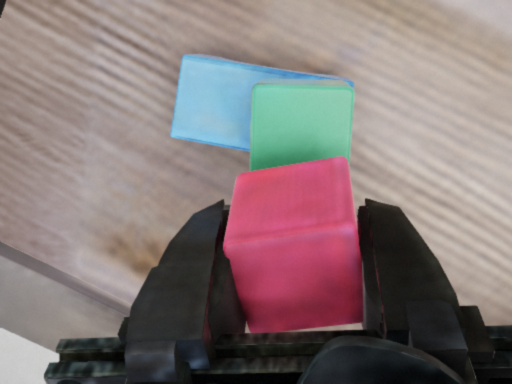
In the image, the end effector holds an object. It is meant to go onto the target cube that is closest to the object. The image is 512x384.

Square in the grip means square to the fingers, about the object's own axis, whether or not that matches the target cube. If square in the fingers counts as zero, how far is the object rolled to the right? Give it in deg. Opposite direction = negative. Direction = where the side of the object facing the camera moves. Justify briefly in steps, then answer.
Across its leading end, its midline runs from (246, 216) to (354, 202)
Square in the fingers, that would run from (245, 212) to (354, 207)
So it's rolled about 6° to the left
Answer: -6
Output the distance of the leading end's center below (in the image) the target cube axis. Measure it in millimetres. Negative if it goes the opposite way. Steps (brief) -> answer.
Leading end at (299, 209), target cube at (300, 136)
Gap along the axis ≈ 13.1 mm
Pushed straight on, it lands at (300, 197)
Its miss has a component of 60.7 px toward the bottom of the picture
Scale that way ≈ 3.36 px/mm
Offset = 60.7 / 3.36 = 18.1 mm
Answer: 18.1
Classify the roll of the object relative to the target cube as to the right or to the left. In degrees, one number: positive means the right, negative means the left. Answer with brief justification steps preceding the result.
Across its leading end, its midline runs from (246, 216) to (354, 202)
Matched to the target cube, that would run from (245, 207) to (354, 211)
So it's rolled about 12° to the left
Answer: -12
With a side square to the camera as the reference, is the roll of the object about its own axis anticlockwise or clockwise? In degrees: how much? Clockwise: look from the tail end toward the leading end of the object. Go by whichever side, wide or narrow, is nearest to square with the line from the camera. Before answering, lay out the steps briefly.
Across its leading end, its midline runs from (246, 216) to (354, 202)
Square to the camera, that would run from (245, 209) to (354, 210)
So it's rolled about 10° anticlockwise
Answer: 10° anticlockwise
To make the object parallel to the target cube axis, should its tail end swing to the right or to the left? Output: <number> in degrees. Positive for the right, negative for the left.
-1
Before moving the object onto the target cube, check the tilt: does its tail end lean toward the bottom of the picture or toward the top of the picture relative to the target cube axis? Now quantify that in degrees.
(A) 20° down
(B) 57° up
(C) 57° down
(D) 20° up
A
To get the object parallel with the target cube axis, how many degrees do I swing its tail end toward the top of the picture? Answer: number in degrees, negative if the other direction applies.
20
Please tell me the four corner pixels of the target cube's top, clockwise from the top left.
(250, 82), (356, 85), (349, 188), (248, 184)
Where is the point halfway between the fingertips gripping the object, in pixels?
(299, 232)
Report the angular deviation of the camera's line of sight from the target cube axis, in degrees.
9
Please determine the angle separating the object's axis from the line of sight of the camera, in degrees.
36
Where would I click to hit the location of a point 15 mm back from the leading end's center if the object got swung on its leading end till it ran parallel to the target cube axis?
(298, 226)
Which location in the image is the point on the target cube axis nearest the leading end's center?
(299, 143)
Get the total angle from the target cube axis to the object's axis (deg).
20
